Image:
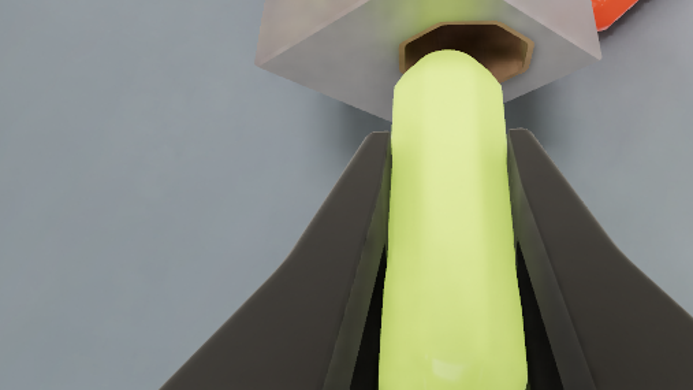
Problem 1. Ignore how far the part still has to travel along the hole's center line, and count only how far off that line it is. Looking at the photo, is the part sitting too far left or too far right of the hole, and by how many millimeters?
Too far left, 3.3 mm

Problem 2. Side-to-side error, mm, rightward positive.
-3.3 mm

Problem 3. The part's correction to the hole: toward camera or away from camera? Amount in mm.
Toward camera, 1.6 mm.

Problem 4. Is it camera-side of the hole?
No.

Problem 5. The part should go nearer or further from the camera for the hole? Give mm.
Nearer, 1.6 mm.

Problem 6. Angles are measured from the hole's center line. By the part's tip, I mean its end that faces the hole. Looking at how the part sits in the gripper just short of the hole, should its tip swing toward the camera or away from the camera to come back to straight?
Its tip should swing 10.4° toward the camera.

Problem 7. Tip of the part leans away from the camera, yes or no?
Yes

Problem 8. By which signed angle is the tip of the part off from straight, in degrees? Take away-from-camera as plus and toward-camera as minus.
+10.4°
